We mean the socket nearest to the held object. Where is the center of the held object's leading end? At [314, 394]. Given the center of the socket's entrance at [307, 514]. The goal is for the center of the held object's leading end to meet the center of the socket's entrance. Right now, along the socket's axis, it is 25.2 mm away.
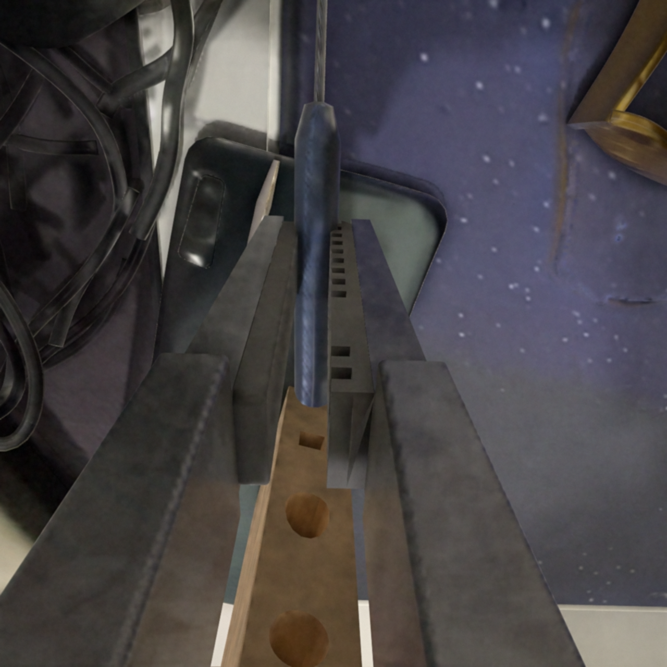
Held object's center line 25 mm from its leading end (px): [316, 277]
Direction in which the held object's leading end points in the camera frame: [-0.03, 0.93, 0.37]
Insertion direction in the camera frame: [-0.28, 0.90, 0.33]
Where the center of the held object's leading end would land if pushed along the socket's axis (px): [284, 491]

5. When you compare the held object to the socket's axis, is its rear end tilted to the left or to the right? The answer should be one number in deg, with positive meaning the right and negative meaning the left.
-14

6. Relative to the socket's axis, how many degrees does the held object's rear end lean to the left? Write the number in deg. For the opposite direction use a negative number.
14

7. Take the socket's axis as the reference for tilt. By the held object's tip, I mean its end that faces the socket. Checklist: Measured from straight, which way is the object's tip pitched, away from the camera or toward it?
The tip is pitched 4° away from the camera.

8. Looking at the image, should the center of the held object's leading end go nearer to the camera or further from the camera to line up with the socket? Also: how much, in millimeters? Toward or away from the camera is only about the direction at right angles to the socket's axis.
Nearer, 4.6 mm
